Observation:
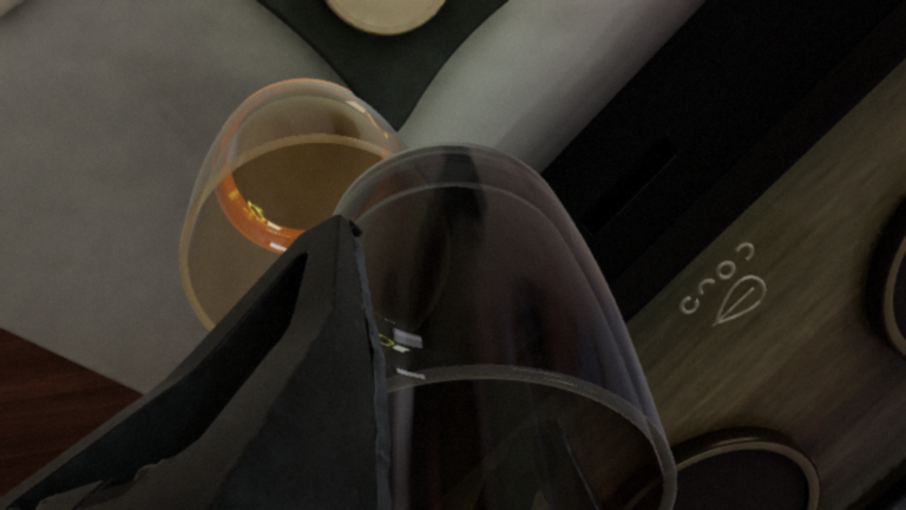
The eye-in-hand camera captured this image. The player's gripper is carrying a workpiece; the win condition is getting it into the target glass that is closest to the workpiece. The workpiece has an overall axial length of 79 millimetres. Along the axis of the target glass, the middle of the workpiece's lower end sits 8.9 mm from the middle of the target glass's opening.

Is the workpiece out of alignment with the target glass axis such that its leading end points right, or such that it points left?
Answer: right
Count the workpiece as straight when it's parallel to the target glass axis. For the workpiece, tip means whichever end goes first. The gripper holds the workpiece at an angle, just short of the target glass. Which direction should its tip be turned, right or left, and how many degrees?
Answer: Left, 12 degrees
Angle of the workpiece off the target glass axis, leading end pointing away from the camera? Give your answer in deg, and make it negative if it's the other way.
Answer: -6
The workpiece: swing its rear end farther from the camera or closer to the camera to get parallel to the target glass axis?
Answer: closer
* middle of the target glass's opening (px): (321, 264)
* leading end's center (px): (448, 246)
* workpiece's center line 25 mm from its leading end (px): (453, 308)
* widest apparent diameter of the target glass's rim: 258 px
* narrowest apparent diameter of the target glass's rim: 223 px
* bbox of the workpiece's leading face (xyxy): [329, 140, 565, 332]
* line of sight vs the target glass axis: 28°
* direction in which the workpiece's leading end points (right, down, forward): [-0.05, -0.59, 0.80]
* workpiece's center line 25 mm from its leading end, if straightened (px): (472, 294)
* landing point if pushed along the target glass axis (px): (441, 231)
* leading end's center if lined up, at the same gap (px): (323, 281)
